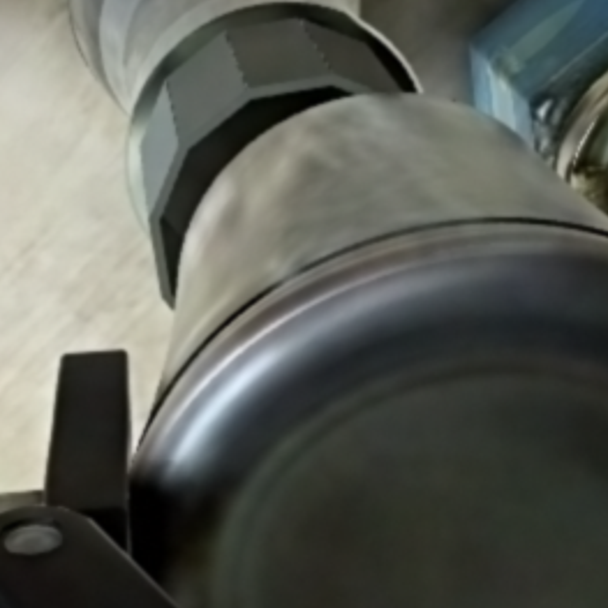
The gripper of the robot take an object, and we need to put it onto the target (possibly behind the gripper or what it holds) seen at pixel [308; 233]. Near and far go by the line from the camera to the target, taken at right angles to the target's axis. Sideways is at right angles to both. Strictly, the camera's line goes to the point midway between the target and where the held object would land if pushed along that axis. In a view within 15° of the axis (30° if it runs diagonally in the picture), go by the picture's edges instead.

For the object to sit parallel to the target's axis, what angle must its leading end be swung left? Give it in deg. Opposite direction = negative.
+3
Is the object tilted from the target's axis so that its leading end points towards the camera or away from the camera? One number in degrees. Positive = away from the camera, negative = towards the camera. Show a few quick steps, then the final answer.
If it were straight, the object would be seen about 23° from end-on
It's seen about 28° from end-on
Its back end leans 28 - 23 = 5° away from the camera, so its leading end points towards the camera
So: -5
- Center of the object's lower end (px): (373, 277)
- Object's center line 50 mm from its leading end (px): (451, 507)
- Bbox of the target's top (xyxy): [150, 75, 465, 379]
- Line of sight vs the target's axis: 21°
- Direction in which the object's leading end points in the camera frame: [-0.01, -0.53, 0.84]
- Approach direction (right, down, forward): [-0.03, -0.45, 0.89]
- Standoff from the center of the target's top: 18.2 mm
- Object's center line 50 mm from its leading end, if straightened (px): (464, 465)
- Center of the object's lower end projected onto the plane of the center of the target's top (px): (350, 229)
